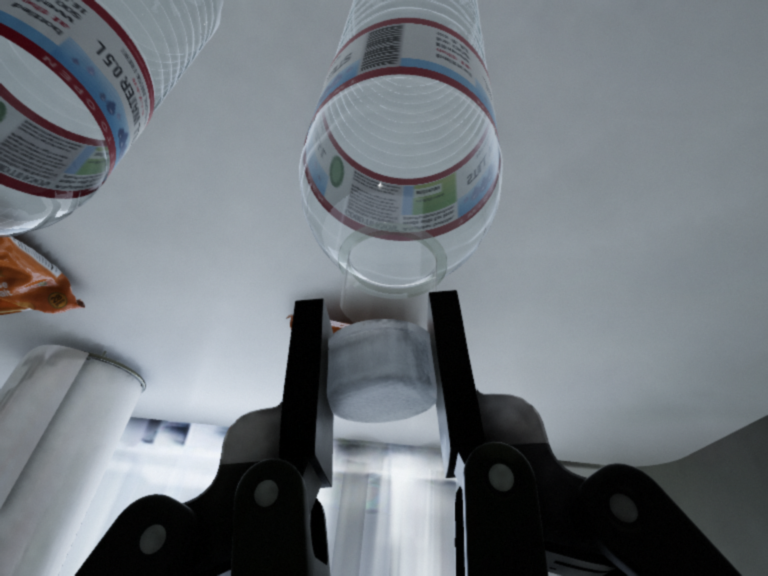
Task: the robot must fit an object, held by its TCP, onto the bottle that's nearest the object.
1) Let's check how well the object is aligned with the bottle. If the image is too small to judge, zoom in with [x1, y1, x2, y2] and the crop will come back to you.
[290, 120, 610, 440]
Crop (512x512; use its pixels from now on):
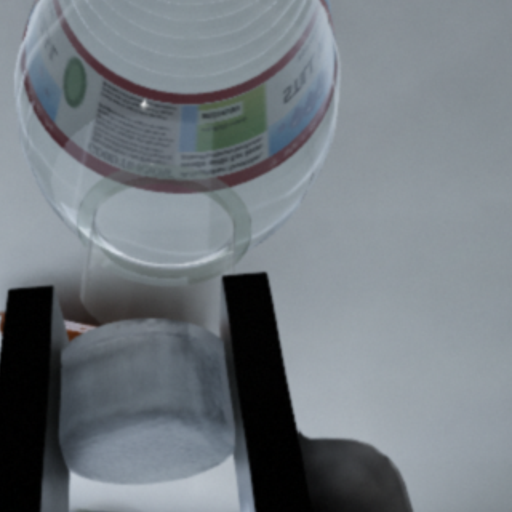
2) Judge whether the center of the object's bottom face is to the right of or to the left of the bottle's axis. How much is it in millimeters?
Left, 1.4 mm
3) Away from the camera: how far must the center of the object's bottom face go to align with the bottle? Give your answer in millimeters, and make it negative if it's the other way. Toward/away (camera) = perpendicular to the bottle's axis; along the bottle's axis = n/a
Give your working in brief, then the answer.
Leading end at (142, 368), bottle at (163, 234)
Gap along the axis ≈ 20.8 mm
Pushed straight on, it lands at (152, 267)
Its miss has a component of 33.7 px further from the camera
Scale that way ≈ 3.66 px/mm
Offset = 33.7 / 3.66 = 9.2 mm
So: -9.2
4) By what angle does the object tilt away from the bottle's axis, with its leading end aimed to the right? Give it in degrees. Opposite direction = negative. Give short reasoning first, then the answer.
Leading end at (142, 368)
10 mm back along its center line: (146, 425)
If it were straight, that would be at (136, 425)
The difference has a component of 9.7 px to the right
At about 6.56 px/mm, that's 9.7 / 6.56 = 1.5 mm
Its back end leans asin(1.5 / 10) = 9° that way, so its leading end points to the left
So: -9
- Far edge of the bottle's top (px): (158, 287)
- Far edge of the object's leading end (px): (138, 409)
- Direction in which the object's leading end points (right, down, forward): [-0.07, -0.78, 0.62]
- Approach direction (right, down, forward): [0.08, -0.78, 0.62]
